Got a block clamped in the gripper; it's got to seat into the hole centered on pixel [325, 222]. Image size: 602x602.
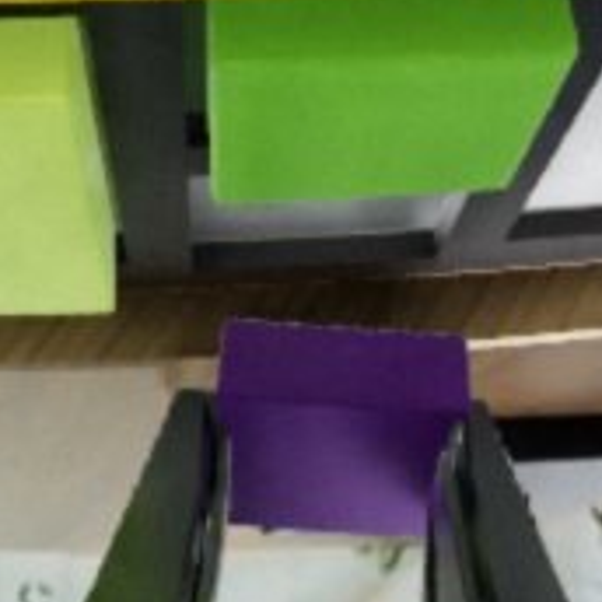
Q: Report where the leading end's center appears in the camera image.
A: [335, 397]
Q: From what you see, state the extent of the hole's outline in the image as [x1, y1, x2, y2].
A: [186, 161, 484, 271]
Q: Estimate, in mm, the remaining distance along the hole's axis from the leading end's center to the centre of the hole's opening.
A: 16 mm
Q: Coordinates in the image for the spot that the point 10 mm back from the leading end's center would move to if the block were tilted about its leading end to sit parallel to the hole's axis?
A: [341, 479]
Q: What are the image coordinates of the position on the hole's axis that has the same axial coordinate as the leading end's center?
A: [337, 361]
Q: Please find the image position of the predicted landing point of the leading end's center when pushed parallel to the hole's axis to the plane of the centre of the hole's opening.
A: [324, 271]
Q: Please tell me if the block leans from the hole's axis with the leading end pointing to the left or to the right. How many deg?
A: right, 5°
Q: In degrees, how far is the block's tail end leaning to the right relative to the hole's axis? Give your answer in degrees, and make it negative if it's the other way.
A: -5
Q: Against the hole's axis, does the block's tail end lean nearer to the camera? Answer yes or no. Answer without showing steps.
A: yes
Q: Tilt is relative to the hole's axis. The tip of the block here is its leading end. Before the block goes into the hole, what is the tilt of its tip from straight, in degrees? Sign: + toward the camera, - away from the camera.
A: -25°
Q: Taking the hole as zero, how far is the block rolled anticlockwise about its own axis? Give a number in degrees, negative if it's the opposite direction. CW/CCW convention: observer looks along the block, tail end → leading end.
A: -1
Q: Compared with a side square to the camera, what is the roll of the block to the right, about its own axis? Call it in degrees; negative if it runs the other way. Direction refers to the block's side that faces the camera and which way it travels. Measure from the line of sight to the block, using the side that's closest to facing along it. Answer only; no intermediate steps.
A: 5
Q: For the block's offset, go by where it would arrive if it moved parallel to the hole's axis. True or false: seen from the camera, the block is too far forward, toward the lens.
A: False
